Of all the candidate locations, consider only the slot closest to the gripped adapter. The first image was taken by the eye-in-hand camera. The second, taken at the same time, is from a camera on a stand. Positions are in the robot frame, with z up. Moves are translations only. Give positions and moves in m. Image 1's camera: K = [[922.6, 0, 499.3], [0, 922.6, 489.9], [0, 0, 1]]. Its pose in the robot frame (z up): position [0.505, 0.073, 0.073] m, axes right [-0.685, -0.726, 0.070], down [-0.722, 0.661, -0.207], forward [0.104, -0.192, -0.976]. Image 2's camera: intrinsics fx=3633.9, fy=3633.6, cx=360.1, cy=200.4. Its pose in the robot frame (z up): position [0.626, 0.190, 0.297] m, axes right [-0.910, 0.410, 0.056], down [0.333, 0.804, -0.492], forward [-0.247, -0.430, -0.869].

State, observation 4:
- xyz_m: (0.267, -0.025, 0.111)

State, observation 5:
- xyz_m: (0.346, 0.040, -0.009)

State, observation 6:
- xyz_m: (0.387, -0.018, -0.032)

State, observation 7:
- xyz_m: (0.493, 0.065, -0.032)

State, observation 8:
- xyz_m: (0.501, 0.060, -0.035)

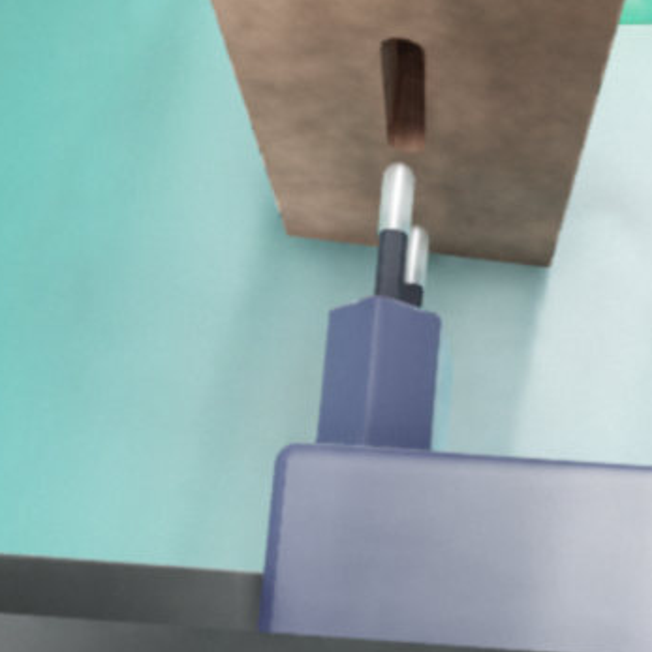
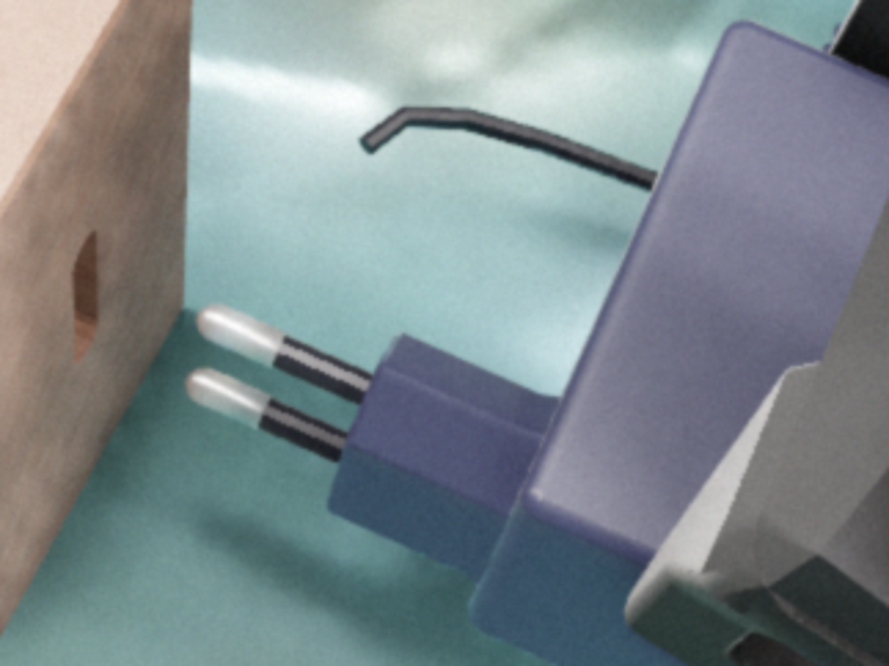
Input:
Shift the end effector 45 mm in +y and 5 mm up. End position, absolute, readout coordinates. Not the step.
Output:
(0.501, 0.105, -0.030)
